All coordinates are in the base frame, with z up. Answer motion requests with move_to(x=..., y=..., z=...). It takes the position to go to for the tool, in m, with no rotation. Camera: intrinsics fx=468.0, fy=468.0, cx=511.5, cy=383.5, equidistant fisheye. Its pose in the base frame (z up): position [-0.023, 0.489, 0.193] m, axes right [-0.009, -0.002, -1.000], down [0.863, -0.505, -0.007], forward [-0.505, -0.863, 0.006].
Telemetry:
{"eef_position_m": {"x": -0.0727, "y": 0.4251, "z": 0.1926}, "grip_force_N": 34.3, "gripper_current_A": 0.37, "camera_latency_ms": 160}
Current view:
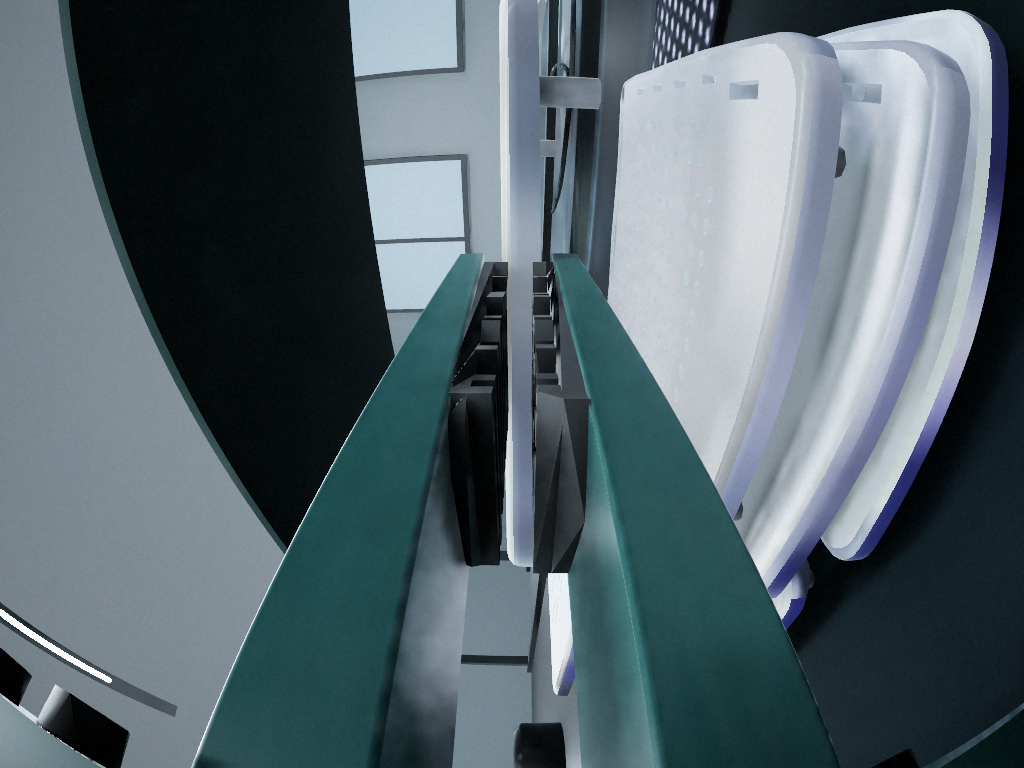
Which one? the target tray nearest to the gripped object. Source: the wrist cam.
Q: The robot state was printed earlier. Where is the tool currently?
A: {"x": -0.0727, "y": 0.4251, "z": 0.1926}
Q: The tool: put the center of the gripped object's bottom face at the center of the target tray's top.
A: move_to(x=-0.0653, y=0.4316, z=0.1713)
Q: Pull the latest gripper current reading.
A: 0.37 A
